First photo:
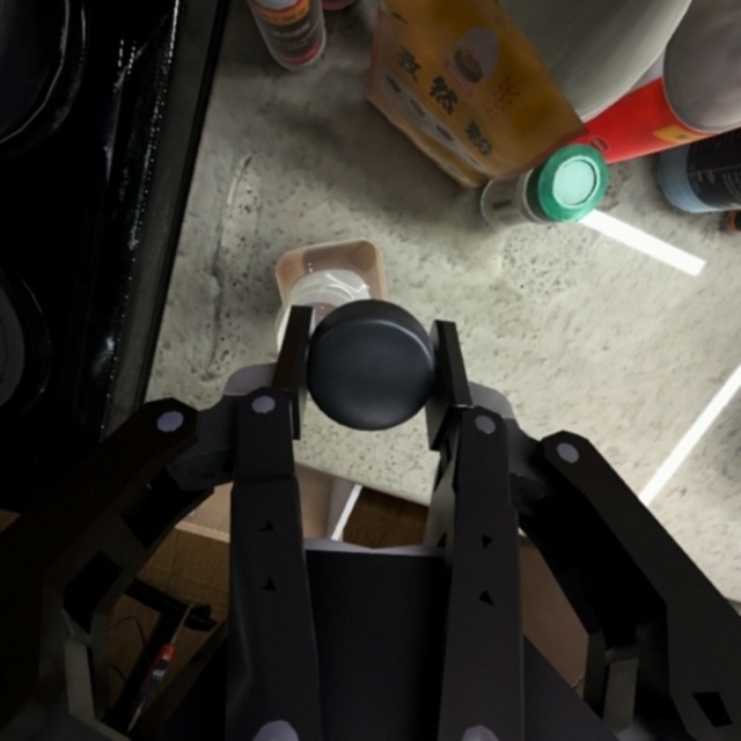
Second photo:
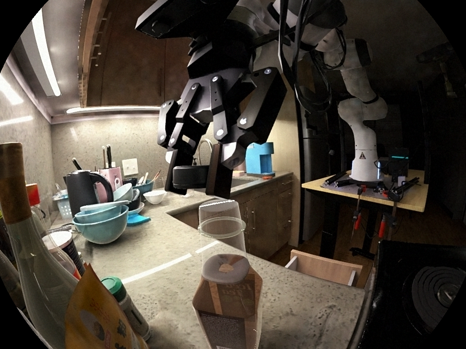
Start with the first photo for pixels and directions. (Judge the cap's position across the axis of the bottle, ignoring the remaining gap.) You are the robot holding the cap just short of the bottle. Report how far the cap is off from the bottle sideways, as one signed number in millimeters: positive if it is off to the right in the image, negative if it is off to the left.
+17.5 mm
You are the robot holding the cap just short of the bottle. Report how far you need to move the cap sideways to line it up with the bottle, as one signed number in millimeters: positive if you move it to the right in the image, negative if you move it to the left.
-17.5 mm
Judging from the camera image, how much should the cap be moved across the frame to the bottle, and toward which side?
17.5 mm toward the left
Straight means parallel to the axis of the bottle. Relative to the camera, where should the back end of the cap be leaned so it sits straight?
Toward the camera
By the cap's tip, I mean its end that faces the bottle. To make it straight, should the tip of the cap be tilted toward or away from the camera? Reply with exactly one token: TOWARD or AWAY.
AWAY
